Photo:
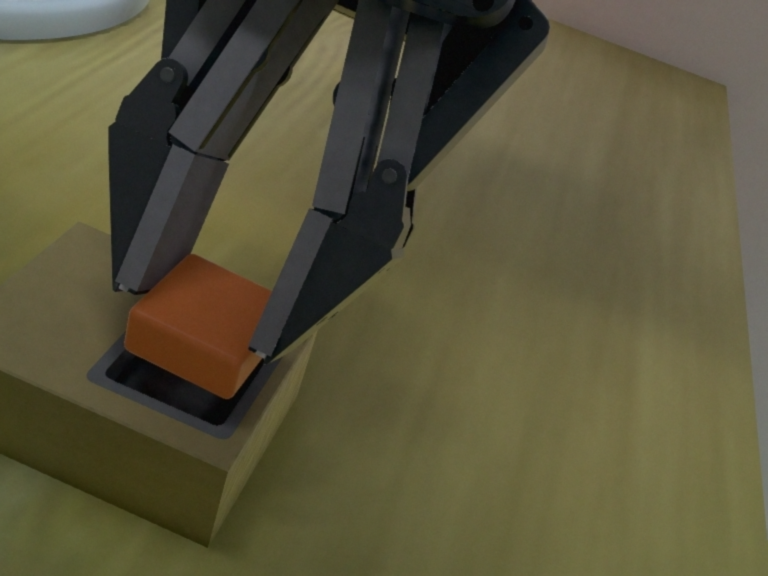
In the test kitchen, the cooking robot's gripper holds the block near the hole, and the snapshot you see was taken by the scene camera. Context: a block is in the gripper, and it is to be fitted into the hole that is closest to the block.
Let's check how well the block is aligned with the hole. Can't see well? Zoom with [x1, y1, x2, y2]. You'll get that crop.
[40, 210, 350, 520]
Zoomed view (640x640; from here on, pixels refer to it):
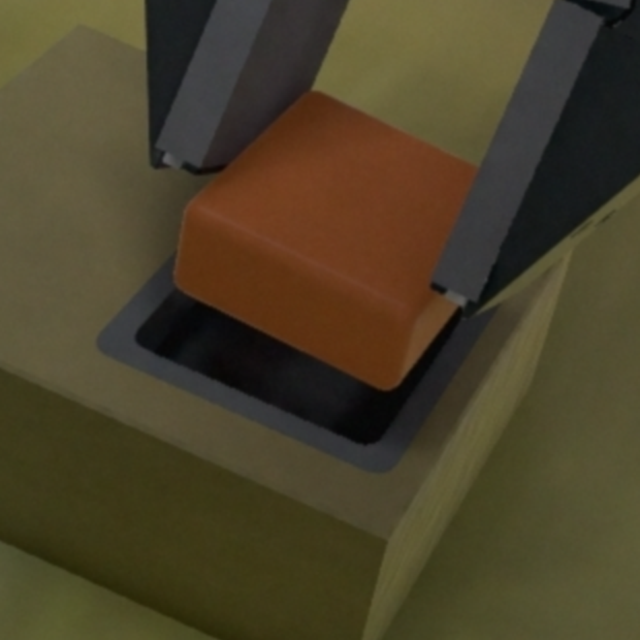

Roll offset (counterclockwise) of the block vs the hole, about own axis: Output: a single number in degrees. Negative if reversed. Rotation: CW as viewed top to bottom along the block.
-3

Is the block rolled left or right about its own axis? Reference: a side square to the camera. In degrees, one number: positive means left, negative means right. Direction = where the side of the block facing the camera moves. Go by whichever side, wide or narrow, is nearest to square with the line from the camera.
20

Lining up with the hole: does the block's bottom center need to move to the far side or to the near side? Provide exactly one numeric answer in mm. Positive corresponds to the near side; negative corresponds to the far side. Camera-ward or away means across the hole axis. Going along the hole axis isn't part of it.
0.3

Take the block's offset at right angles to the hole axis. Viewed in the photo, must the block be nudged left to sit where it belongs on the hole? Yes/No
Yes

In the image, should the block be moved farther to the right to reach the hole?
No
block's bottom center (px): (338, 275)
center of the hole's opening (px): (312, 314)
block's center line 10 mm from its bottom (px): (352, 218)
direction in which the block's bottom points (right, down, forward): [-0.29, 0.75, 0.59]
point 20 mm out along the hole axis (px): (336, 200)
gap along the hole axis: 7.4 mm
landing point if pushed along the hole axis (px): (330, 316)
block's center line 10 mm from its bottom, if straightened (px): (351, 217)
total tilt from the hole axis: 1°
